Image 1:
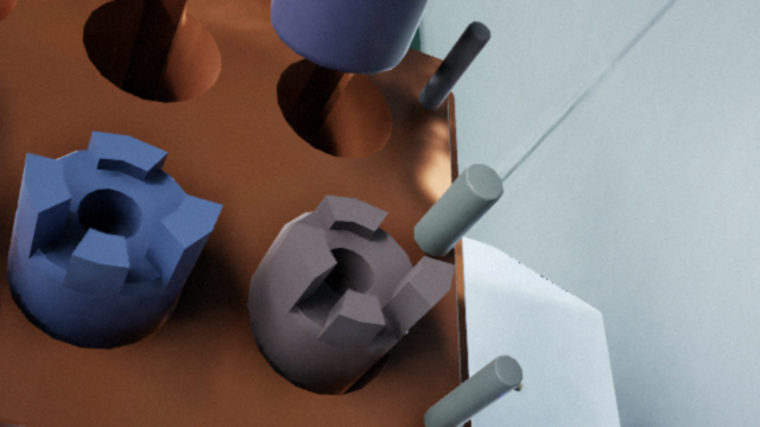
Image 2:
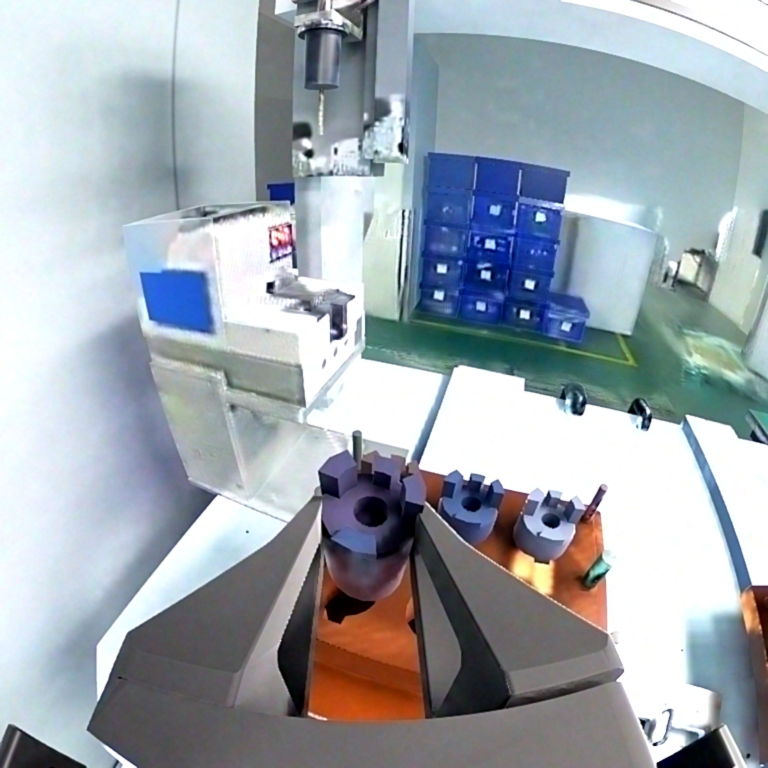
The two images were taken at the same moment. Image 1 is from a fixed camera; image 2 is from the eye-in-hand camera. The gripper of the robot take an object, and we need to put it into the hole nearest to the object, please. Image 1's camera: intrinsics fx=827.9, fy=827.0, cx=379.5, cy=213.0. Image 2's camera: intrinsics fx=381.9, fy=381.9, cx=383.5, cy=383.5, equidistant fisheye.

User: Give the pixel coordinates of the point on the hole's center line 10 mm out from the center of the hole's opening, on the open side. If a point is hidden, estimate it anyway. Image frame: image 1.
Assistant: [353, 71]
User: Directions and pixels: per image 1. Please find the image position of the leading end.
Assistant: [336, 34]
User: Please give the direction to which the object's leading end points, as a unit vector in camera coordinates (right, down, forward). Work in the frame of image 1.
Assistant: [-0.34, 0.69, 0.64]
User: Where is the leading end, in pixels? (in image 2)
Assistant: [366, 567]
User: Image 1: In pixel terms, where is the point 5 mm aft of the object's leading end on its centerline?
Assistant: [344, 14]
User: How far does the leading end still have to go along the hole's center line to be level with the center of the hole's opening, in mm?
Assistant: 20.9 mm
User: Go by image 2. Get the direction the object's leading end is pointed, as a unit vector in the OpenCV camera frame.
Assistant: [-0.05, 0.72, 0.69]
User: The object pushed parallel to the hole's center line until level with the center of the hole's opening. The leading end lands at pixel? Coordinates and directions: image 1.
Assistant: [301, 98]
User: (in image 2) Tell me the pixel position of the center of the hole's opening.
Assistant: [346, 590]
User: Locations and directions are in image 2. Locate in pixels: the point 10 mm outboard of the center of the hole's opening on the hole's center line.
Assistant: [345, 579]
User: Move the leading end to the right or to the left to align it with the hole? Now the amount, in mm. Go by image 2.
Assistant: 8.8 mm left
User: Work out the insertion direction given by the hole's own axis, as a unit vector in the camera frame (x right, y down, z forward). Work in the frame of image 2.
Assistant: [-0.03, 0.84, 0.53]
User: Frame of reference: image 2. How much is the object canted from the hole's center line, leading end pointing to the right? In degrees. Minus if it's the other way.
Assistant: 0
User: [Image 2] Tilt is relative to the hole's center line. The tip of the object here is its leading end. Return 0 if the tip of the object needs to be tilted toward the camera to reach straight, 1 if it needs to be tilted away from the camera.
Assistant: 0
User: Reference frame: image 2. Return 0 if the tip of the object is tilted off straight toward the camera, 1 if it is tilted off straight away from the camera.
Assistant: 1
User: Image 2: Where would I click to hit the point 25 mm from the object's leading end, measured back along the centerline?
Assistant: [367, 545]
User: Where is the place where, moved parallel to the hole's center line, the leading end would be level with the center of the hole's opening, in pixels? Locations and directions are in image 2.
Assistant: [366, 590]
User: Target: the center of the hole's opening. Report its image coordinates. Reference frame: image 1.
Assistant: [336, 100]
